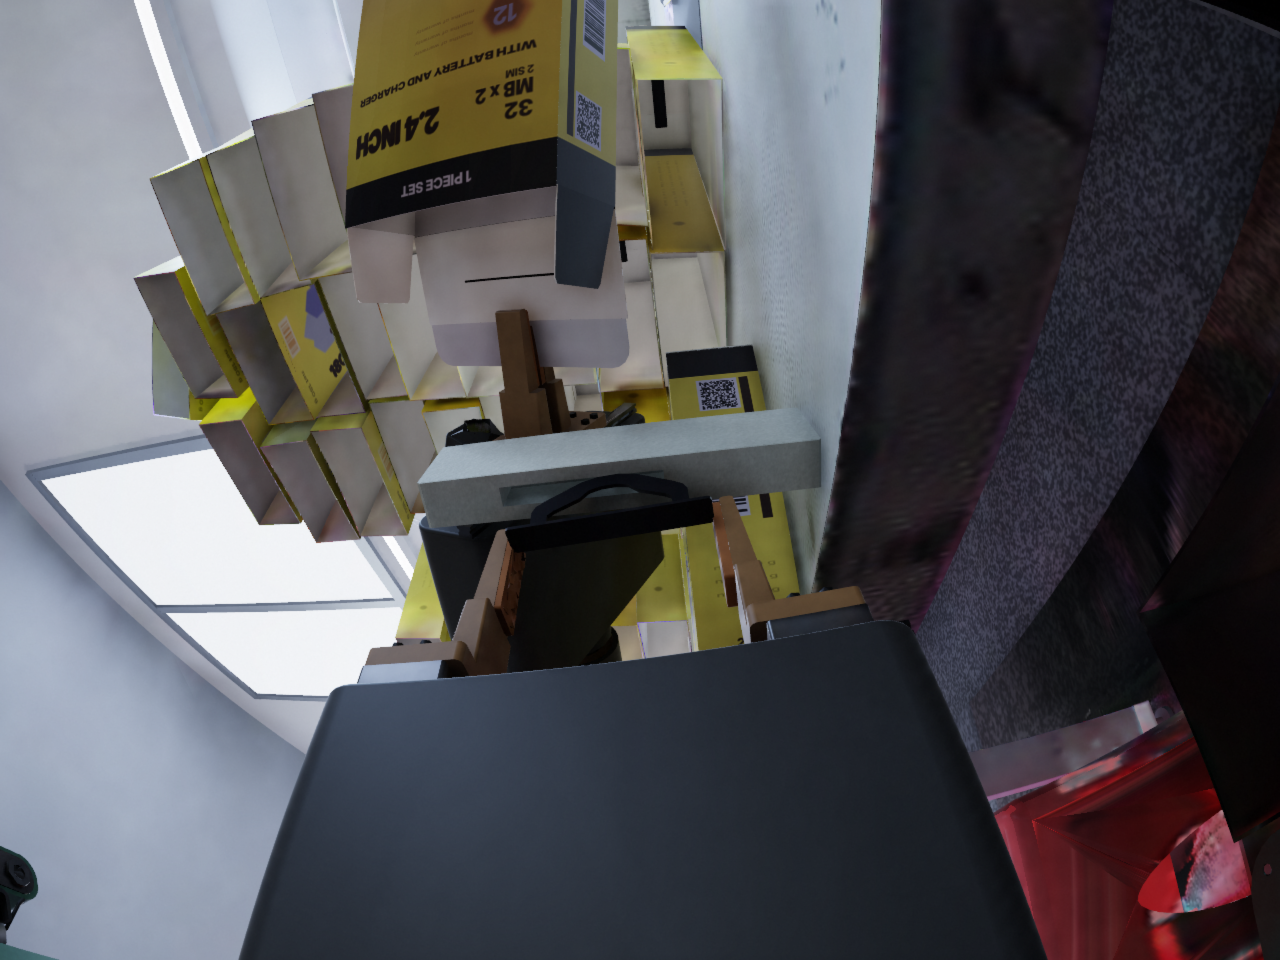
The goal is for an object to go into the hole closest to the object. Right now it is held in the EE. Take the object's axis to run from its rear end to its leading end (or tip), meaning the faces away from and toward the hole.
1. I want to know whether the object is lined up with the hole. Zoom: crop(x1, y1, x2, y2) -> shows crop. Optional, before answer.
crop(410, 310, 800, 700)
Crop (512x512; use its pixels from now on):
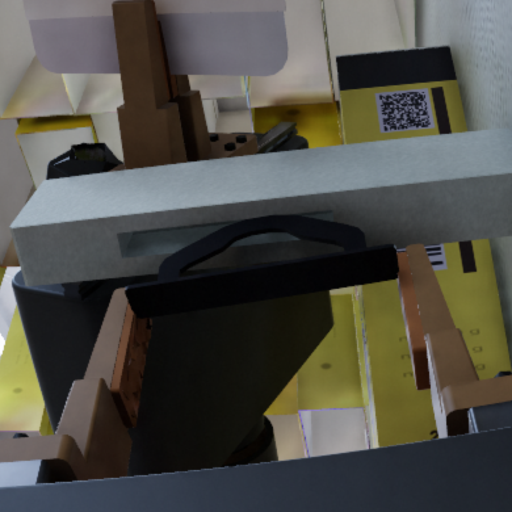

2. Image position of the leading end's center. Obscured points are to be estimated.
(260, 219)

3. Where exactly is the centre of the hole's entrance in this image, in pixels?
(224, 234)

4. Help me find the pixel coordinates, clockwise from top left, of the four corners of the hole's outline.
(116, 233), (332, 209), (335, 235), (122, 258)

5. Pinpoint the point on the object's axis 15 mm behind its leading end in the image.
(260, 257)

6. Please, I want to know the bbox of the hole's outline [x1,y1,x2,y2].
[116, 209, 335, 258]

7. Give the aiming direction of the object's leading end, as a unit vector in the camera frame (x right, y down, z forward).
[-0.04, -0.61, 0.79]

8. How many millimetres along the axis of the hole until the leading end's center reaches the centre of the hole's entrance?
1.2 mm

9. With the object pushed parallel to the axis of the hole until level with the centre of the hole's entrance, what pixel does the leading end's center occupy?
(260, 217)

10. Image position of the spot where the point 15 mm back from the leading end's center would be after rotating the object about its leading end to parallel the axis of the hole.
(257, 245)

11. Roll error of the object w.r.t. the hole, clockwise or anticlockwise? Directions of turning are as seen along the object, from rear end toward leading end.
anticlockwise

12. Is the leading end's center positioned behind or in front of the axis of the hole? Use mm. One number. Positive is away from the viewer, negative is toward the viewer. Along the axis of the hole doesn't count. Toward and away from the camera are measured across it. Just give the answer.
-6.3

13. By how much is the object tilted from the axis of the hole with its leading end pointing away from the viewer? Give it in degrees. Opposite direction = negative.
-13

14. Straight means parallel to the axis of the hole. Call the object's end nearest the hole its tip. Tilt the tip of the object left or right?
Right

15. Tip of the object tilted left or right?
Left

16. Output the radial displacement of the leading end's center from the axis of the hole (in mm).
10.5 mm
